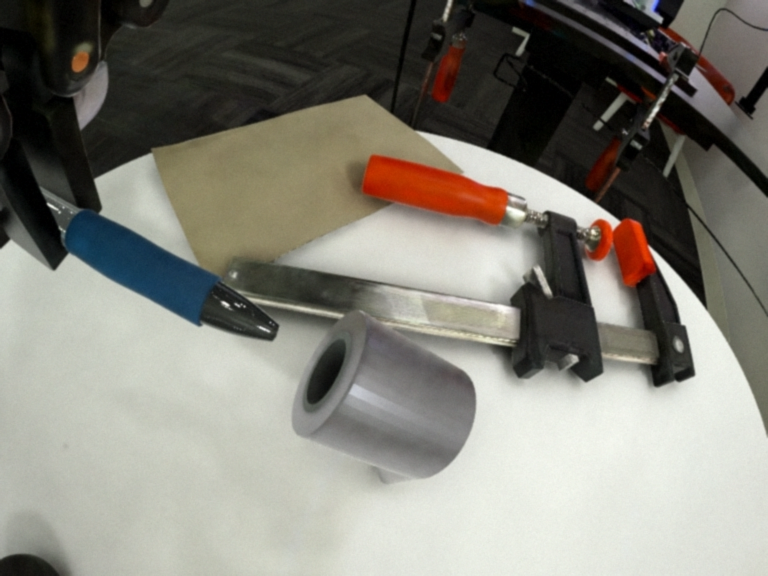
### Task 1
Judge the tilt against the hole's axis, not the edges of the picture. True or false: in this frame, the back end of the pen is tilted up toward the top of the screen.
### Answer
False
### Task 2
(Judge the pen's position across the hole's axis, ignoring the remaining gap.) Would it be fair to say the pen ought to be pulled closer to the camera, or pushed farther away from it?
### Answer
pushed
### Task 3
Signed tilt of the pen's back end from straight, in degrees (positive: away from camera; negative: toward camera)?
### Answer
+13°
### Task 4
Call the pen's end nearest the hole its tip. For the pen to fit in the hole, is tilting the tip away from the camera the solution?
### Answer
Yes
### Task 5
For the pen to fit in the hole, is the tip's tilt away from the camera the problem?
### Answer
No
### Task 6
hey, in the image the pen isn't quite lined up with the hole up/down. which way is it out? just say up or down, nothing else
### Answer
up
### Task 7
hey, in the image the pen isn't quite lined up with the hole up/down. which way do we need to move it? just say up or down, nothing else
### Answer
down
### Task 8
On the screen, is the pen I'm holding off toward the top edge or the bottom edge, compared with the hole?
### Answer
top
